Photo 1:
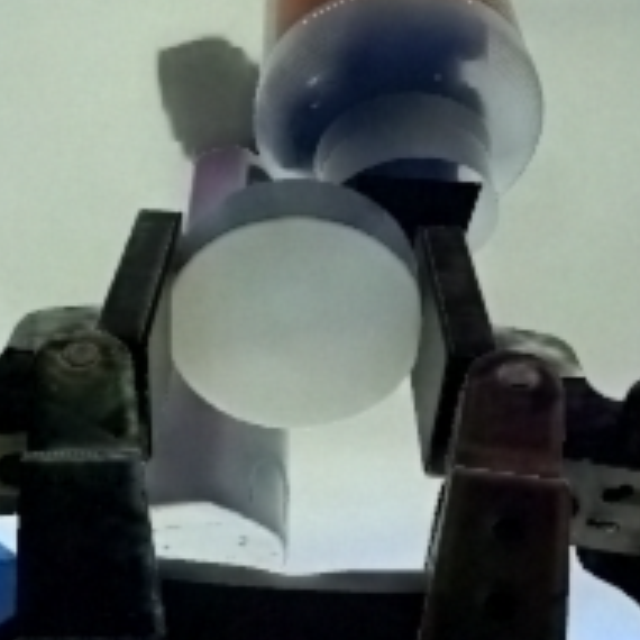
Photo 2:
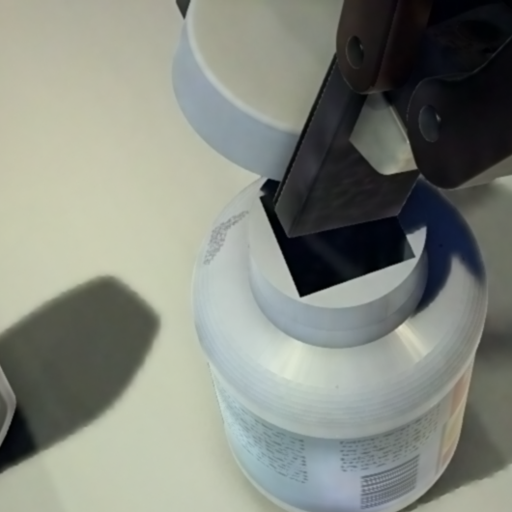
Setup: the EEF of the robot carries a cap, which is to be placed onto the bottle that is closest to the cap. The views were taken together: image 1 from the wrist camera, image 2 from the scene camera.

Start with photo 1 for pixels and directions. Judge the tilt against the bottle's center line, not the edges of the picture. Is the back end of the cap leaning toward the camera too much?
Yes

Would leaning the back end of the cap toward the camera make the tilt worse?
Yes

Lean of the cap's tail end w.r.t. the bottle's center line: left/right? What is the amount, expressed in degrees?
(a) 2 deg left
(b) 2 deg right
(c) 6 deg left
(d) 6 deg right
b

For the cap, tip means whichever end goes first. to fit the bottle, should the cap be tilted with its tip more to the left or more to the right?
right
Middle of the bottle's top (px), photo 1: [410, 221]
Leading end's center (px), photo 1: [295, 289]
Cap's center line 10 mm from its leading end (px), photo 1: [294, 323]
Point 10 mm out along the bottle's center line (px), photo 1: [414, 266]
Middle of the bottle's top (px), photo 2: [336, 226]
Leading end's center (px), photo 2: [286, 90]
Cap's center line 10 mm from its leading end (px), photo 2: [302, 49]
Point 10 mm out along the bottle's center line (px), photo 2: [335, 198]
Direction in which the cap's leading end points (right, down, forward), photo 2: [-0.25, 0.50, 0.83]
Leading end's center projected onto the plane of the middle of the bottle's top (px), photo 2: [290, 138]
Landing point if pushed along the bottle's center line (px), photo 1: [296, 219]
